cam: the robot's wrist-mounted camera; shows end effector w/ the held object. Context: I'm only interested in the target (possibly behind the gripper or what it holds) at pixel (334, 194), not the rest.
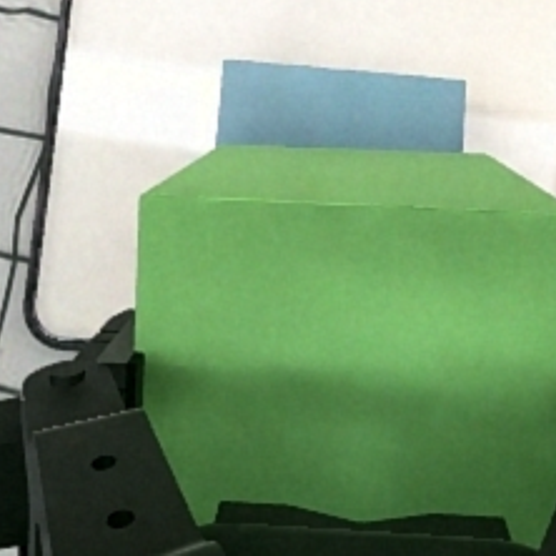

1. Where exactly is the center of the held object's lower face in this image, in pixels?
(349, 280)

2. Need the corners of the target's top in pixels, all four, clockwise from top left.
(221, 57), (470, 77), (455, 341), (194, 314)

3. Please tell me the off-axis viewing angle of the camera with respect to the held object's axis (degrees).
18 degrees

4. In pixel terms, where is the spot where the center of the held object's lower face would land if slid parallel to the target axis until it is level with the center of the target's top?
(349, 276)

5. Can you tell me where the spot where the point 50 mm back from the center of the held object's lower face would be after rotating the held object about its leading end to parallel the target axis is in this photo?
(353, 337)

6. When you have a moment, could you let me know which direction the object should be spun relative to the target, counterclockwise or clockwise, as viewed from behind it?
Clockwise

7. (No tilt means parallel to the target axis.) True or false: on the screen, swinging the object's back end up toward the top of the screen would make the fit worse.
False

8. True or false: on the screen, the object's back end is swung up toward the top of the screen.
False

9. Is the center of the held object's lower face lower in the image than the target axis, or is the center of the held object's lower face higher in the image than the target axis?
lower

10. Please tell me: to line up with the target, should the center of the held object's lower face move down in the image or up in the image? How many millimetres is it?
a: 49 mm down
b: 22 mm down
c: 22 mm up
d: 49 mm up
c

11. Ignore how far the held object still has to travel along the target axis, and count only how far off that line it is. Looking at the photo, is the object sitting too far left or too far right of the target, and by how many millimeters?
Too far right, 4 mm

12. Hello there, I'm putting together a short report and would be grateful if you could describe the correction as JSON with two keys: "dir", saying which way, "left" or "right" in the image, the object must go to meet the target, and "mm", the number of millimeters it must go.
{"dir": "left", "mm": 4}
